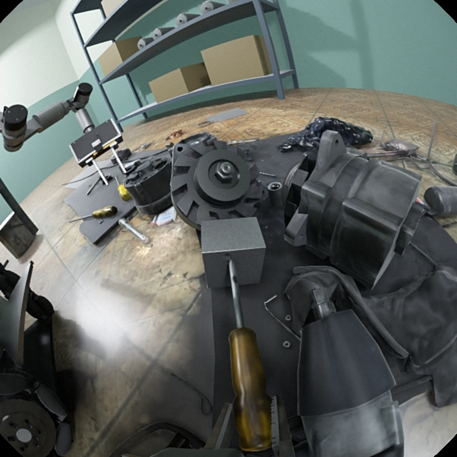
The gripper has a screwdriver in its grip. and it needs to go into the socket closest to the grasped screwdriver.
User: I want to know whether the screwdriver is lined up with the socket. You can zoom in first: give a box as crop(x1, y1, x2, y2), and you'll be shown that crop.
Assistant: crop(200, 200, 300, 300)
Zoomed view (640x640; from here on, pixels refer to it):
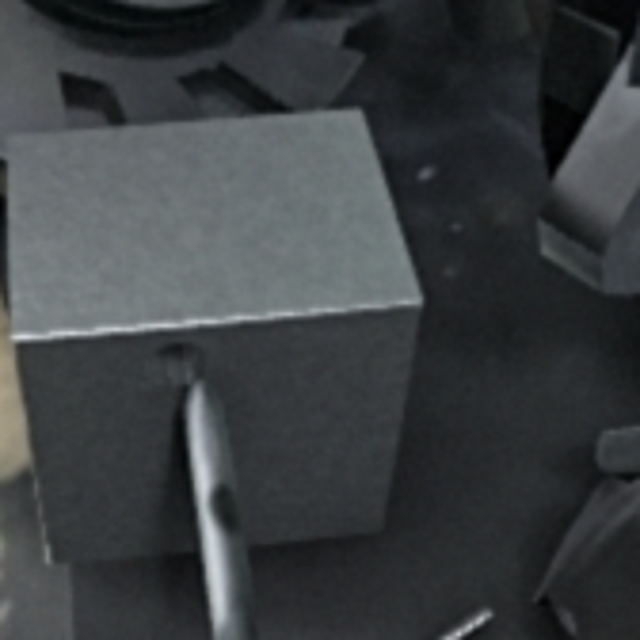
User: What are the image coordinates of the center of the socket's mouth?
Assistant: (178, 364)
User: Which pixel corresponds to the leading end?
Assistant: (198, 372)
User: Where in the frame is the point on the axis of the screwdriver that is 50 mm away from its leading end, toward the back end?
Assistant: (234, 617)
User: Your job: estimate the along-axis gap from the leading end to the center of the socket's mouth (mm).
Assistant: 2.1 mm
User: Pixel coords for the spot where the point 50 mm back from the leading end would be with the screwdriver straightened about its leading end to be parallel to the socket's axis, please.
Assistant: (238, 631)
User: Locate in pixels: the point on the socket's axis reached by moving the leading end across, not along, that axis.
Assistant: (179, 374)
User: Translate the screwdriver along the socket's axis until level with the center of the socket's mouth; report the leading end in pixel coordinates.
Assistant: (197, 363)
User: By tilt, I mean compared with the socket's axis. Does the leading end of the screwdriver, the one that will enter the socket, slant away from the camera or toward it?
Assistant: away
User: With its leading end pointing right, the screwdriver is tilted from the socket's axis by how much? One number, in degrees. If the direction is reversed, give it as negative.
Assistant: 0
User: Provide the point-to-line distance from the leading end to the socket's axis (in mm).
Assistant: 3.1 mm
